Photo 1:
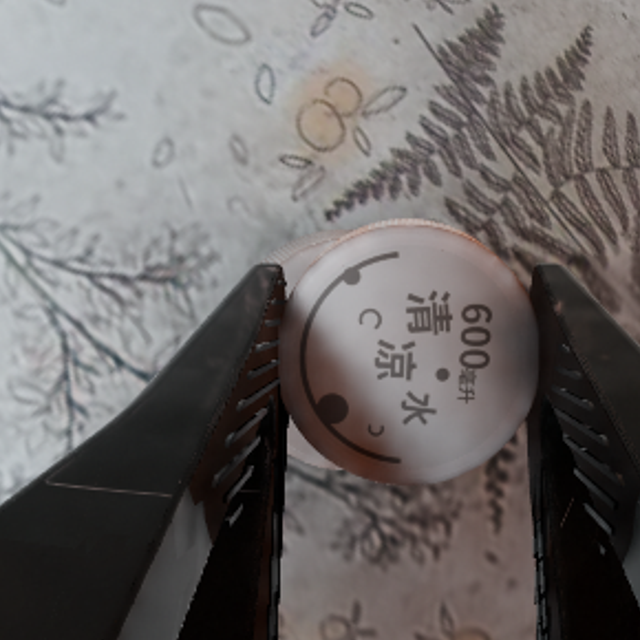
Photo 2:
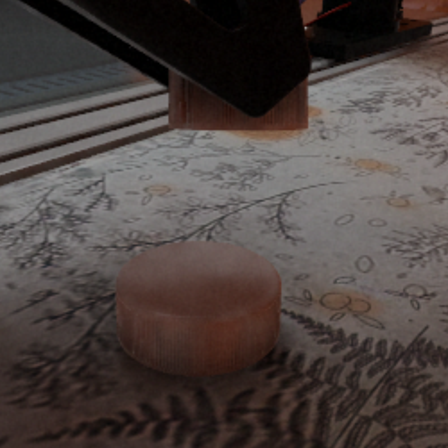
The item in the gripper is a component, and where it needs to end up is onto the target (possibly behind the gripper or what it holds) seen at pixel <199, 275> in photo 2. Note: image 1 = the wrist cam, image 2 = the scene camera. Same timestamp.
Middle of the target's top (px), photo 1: [356, 358]
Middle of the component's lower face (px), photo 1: [406, 339]
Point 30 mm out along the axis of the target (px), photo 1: [406, 401]
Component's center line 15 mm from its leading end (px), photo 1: [409, 359]
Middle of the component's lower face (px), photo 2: [238, 128]
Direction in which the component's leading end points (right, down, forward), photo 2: [0.00, 0.96, 0.27]
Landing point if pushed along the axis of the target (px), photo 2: [234, 268]
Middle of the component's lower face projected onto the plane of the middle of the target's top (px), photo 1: [349, 303]
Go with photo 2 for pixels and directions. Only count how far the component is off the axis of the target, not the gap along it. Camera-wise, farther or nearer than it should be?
Farther
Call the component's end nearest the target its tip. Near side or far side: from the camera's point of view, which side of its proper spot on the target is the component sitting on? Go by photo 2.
Far side
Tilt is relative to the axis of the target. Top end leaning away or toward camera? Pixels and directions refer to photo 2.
away
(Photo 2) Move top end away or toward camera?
toward
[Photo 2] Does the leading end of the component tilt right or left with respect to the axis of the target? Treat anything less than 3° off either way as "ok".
ok
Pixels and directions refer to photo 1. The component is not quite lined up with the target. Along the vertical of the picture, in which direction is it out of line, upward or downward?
Upward
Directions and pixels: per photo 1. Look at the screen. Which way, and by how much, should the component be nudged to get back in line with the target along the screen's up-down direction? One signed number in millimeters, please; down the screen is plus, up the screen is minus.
+8.8 mm
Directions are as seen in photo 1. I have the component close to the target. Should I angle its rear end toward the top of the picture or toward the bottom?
Bottom
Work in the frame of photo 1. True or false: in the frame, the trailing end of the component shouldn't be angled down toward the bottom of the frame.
False
